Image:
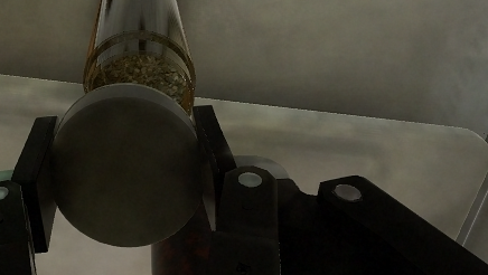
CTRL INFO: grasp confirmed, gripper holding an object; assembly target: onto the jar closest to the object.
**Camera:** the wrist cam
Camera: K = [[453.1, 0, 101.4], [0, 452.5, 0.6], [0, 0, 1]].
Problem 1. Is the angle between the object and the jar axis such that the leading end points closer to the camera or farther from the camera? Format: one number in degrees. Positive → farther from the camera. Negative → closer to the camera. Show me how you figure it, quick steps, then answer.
If it were straight, the object would be seen about 38° from end-on
It's seen about 25° from end-on
Its rear end leans 38 - 25 = 13° closer to the camera, so its leading end points farther from the camera
=> +13
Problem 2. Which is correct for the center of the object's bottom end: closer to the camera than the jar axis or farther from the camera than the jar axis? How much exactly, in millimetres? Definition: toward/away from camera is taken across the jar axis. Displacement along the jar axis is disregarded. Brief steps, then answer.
Leading end at (126, 153), jar at (139, 100)
Gap along the axis ≈ 25.2 mm
Pushed straight on, it lands at (127, 107)
Its miss has a component of 8.1 px farther from the camera
Scale that way ≈ 2.4 px/mm
Offset = 8.1 / 2.4 = 3.4 mm
=> 3.4 mm farther
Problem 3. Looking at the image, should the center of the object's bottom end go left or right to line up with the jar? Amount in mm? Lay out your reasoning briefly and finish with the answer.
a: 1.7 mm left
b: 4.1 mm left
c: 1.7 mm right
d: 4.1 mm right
Leading end at (126, 153), jar at (139, 100)
Gap along the axis ≈ 25.2 mm
Pushed straight on, it lands at (127, 107)
Its miss has a component of 11.3 px left
Scale that way ≈ 2.79 px/mm
Offset = 11.3 / 2.79 = 4.1 mm
=> d
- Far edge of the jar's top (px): (138, 146)
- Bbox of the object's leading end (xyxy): [53, 82, 200, 222]
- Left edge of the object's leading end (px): (53, 151)
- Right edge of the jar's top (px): (194, 101)
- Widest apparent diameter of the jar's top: 110 px
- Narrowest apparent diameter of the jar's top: 94 px
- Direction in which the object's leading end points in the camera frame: [0.07, -0.11, 0.99]
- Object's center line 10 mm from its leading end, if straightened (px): (125, 176)
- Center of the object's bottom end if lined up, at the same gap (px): (139, 144)
